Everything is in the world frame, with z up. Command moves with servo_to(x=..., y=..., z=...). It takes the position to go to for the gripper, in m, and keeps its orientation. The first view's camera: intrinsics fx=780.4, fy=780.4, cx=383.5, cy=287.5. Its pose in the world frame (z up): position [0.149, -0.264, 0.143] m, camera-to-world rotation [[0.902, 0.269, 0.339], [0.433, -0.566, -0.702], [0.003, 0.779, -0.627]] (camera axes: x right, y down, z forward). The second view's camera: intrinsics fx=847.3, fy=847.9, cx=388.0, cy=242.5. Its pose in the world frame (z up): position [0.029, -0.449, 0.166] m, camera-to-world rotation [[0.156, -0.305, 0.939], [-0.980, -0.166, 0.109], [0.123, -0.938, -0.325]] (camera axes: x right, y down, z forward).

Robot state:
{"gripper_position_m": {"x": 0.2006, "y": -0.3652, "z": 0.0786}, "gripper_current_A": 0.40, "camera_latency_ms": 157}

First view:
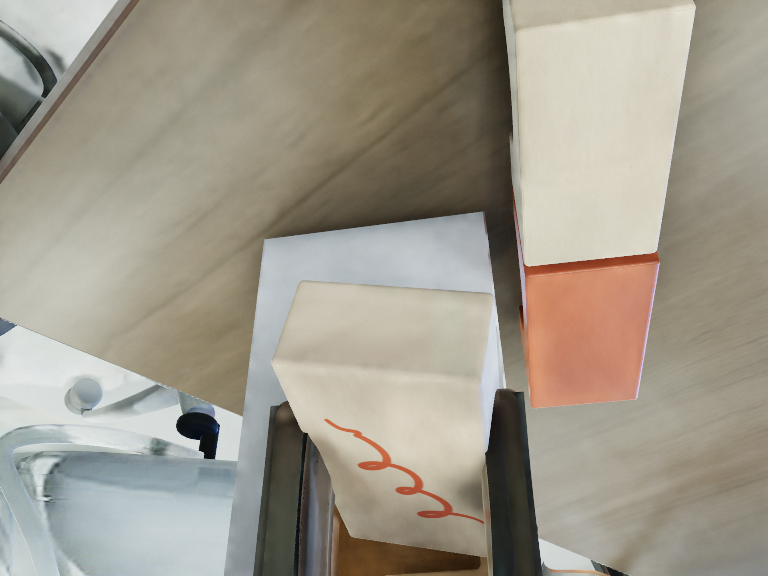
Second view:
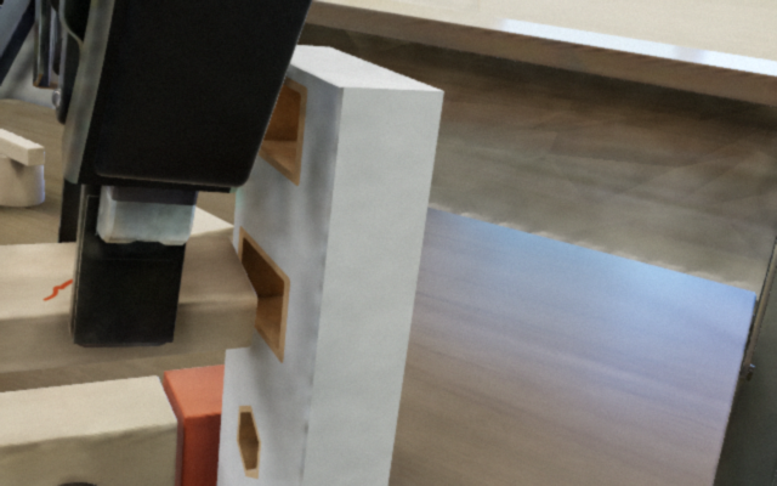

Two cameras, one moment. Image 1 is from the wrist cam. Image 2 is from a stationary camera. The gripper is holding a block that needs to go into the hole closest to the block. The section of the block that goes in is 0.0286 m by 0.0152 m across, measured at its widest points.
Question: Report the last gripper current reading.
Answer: 0.40 A

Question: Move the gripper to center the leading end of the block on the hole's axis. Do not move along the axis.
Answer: servo_to(x=0.1954, y=-0.3689, z=0.0806)
